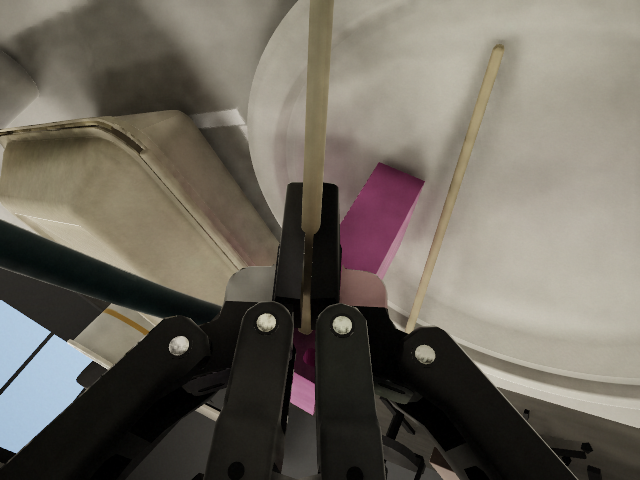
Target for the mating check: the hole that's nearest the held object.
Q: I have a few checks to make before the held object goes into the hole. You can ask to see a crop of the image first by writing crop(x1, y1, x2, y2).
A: crop(220, 260, 360, 400)
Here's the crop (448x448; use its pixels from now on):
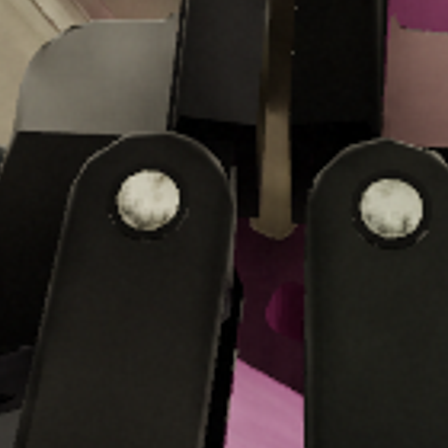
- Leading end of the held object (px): [274, 222]

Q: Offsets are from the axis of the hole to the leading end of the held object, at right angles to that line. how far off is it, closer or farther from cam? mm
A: farther, 8.6 mm

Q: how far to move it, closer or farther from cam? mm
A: closer, 8.6 mm
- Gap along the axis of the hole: 1.3 mm
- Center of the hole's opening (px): [295, 311]

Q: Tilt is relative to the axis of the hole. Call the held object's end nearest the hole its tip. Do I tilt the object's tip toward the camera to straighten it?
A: No.

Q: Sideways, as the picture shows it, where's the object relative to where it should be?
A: Too far left

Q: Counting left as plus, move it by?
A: -2.6 mm
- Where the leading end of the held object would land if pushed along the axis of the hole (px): [274, 226]
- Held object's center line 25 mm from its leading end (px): [283, 40]
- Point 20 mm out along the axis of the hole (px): [300, 244]
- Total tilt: 20°
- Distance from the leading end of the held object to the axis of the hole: 8.9 mm
